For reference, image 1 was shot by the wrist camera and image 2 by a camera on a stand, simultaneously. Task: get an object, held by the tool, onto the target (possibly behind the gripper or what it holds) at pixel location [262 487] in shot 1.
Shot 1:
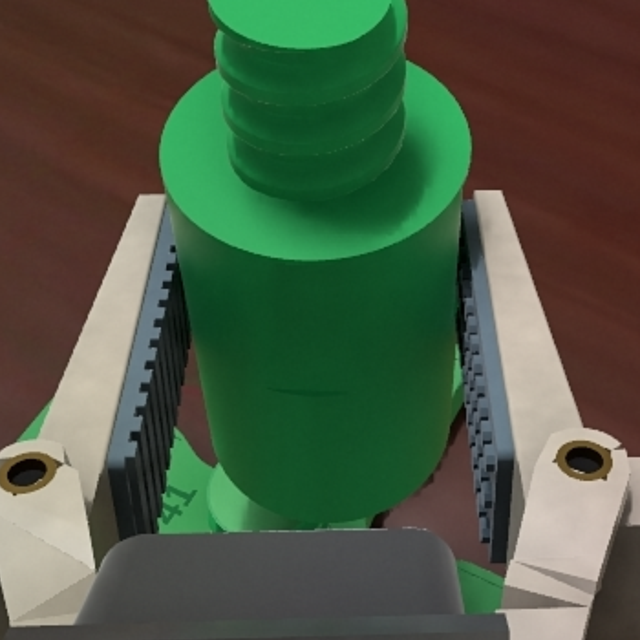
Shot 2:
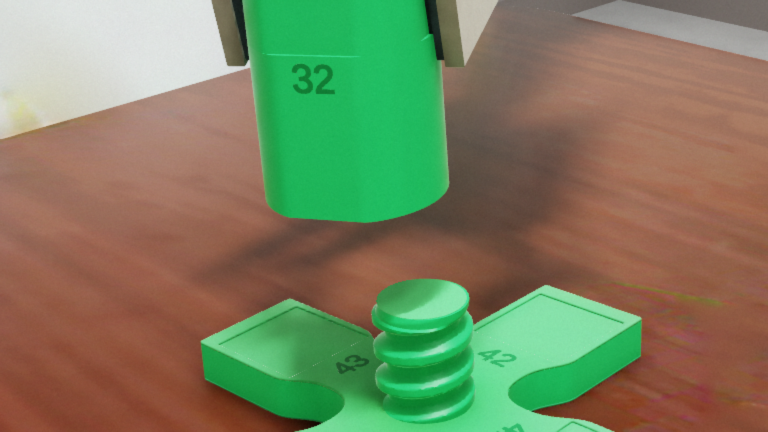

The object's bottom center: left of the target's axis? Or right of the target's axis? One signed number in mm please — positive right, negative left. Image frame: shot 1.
14
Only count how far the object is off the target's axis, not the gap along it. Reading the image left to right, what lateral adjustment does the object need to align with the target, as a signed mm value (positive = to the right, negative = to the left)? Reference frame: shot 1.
-14 mm
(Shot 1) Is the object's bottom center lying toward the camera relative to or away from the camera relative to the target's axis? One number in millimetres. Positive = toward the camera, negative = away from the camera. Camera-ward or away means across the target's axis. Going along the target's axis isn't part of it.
3
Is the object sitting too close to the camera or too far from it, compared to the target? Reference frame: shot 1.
Too close
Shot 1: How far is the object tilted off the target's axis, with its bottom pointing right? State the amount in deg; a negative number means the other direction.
-1.5
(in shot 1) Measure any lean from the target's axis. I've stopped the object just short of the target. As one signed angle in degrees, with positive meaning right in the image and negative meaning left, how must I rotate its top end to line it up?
-1.5°
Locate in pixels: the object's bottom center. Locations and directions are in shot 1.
(330, 414)
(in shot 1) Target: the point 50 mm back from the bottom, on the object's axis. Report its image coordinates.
(320, 224)
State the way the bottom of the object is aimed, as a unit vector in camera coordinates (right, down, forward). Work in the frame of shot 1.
[-0.02, 0.68, 0.73]
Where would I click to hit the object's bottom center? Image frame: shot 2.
(357, 187)
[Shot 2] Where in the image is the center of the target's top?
(422, 298)
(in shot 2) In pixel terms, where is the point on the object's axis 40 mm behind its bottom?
(341, 17)
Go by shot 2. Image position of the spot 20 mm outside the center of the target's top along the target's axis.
(419, 219)
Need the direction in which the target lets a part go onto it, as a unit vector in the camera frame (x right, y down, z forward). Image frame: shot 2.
[0.05, 0.92, 0.39]
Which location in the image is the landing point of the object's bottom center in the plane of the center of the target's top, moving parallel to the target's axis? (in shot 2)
(363, 291)
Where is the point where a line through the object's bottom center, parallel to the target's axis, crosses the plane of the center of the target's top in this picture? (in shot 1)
(338, 490)
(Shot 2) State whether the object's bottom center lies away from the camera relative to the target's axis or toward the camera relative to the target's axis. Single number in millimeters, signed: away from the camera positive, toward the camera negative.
5
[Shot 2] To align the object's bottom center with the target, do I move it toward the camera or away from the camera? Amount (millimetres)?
Toward, 5 mm
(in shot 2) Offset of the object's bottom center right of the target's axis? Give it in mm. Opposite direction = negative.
-14
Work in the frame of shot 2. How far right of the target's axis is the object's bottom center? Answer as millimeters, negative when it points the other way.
-14
